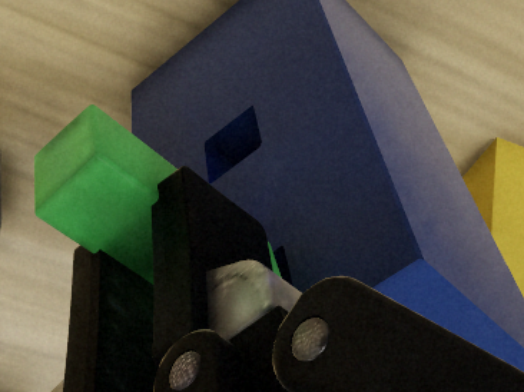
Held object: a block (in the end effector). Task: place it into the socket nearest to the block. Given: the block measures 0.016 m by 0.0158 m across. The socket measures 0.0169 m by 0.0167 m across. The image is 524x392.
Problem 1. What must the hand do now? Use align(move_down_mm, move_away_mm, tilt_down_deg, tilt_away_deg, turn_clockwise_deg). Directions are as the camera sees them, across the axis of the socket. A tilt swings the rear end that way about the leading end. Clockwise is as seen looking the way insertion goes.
align(-0.1, 0.4, 0, 0, 5)
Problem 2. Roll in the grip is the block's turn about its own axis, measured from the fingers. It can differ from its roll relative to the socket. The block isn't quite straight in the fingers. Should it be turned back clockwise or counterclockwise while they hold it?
It should be turned back clockwise, 5 degrees.
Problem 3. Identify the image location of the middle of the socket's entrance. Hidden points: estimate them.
(257, 296)
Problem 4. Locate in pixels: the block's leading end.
(251, 292)
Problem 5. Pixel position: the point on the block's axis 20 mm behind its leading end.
(180, 242)
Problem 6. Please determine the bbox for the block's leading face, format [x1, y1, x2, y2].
[215, 242, 291, 346]
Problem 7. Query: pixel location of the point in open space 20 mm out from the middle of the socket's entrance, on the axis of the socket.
(187, 246)
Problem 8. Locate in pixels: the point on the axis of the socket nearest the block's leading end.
(250, 291)
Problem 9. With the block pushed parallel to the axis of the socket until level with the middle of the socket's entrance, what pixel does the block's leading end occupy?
(258, 298)
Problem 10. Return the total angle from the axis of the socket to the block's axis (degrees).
0
